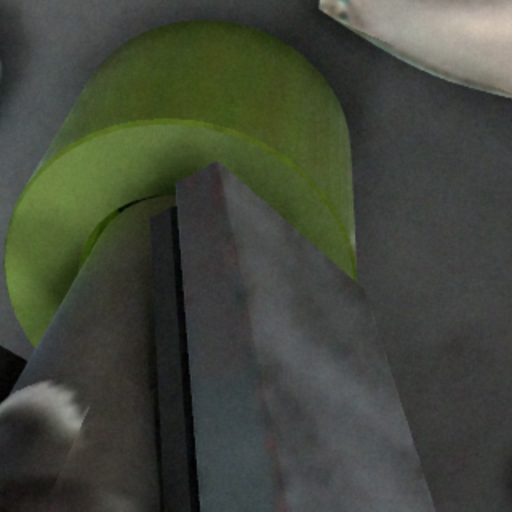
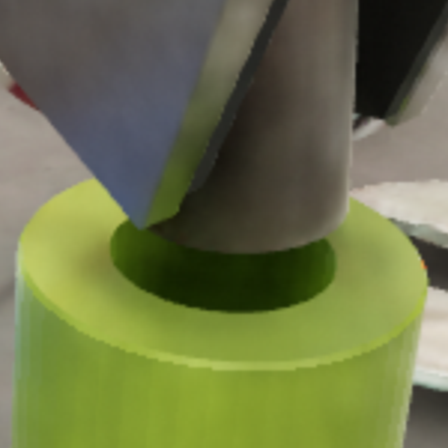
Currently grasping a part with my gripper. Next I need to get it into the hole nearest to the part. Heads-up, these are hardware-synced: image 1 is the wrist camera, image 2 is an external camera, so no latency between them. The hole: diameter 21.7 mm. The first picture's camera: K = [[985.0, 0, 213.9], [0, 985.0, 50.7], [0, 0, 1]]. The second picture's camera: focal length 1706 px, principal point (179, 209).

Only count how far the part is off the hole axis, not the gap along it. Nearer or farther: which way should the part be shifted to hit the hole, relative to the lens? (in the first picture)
Farther
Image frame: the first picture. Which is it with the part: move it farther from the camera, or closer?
Move it farther from the camera, 3.0 mm.
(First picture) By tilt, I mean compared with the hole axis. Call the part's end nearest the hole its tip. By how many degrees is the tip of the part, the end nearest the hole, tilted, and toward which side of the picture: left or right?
5° to the right
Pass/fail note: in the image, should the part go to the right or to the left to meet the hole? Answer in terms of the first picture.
To the left
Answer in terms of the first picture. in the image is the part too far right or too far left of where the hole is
too far right
